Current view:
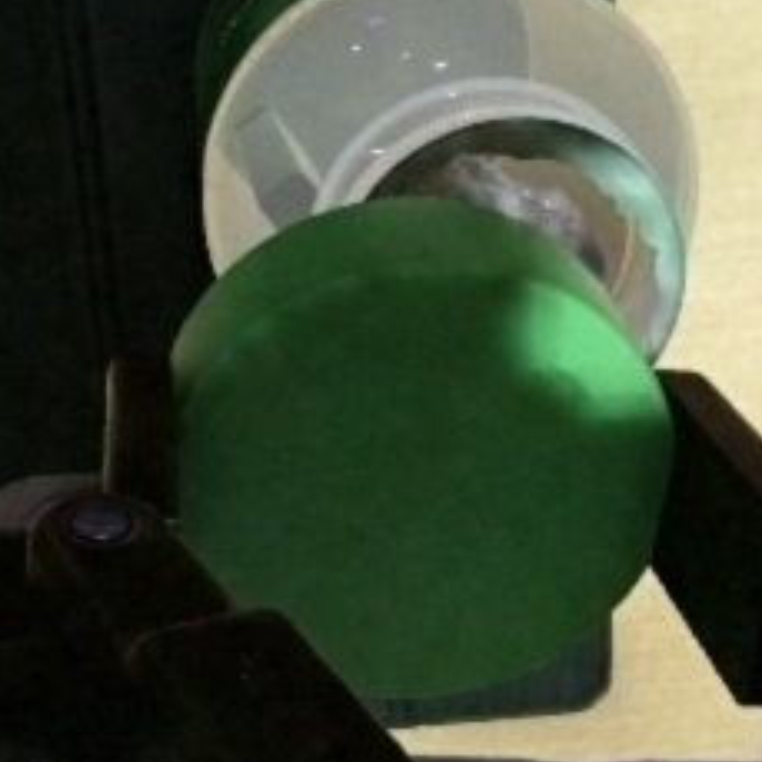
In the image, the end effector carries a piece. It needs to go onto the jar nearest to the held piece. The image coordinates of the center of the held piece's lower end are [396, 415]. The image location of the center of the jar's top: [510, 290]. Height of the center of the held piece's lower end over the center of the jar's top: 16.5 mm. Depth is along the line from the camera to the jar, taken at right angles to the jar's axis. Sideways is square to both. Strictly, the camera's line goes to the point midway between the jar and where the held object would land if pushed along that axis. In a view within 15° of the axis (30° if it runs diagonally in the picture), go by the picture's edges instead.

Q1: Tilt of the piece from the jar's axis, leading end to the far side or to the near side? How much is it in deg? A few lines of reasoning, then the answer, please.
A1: If it were straight, the piece would be seen about 28° from end-on
It's seen about 32° from end-on
Its back end leans 32 - 28 = 4° to the far side, so its leading end points to the near side
So: 4 degrees to the near side

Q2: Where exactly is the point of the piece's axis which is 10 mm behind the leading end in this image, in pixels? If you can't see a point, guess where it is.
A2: [409, 458]

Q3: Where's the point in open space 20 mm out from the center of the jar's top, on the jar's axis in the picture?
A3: [550, 350]

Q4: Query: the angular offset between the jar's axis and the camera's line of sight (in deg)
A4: 26

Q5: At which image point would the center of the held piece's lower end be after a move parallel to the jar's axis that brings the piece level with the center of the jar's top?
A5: [376, 361]
